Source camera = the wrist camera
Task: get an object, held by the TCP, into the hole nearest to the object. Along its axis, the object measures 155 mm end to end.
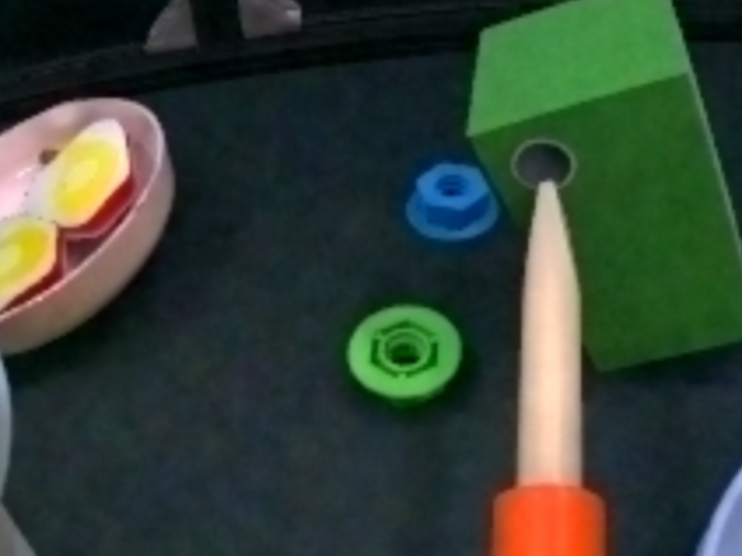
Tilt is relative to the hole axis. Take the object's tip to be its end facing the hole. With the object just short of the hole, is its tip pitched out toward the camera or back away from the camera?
Out toward the camera
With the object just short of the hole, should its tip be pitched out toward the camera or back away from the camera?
Back away from the camera
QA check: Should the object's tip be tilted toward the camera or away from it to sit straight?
The tip should be tilted 5° away from the camera.
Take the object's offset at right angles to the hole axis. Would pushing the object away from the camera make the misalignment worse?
Yes
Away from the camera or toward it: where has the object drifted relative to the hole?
Away from it
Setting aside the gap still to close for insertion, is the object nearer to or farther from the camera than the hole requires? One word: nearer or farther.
farther
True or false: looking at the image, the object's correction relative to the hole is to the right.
False
